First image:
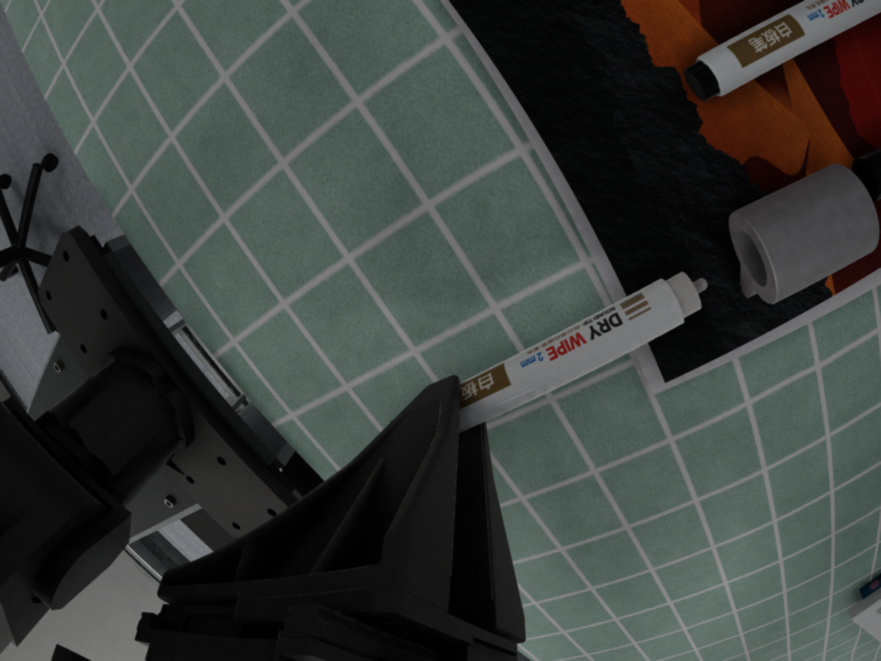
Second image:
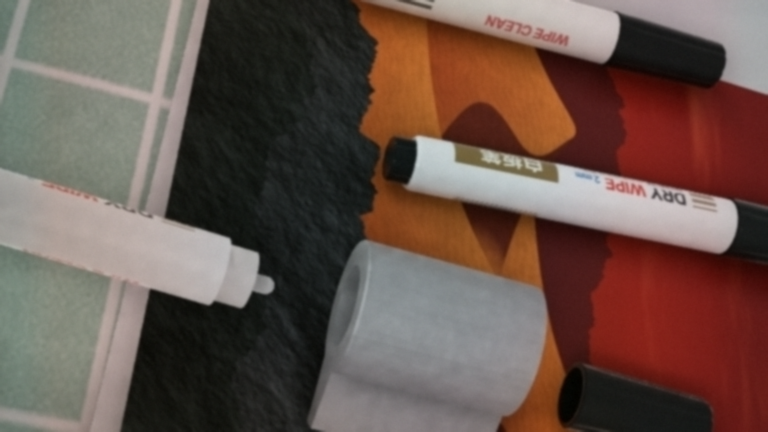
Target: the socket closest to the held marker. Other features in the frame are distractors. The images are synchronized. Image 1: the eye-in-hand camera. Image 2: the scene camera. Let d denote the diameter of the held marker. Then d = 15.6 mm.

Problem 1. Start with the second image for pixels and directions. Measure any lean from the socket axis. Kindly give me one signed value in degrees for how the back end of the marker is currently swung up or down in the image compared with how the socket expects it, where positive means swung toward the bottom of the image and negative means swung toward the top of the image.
-1.9°
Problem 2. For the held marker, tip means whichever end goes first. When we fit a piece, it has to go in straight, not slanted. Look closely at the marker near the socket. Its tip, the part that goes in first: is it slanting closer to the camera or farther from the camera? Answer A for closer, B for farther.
B
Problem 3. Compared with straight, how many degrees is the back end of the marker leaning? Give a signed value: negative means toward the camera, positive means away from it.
-5.8°
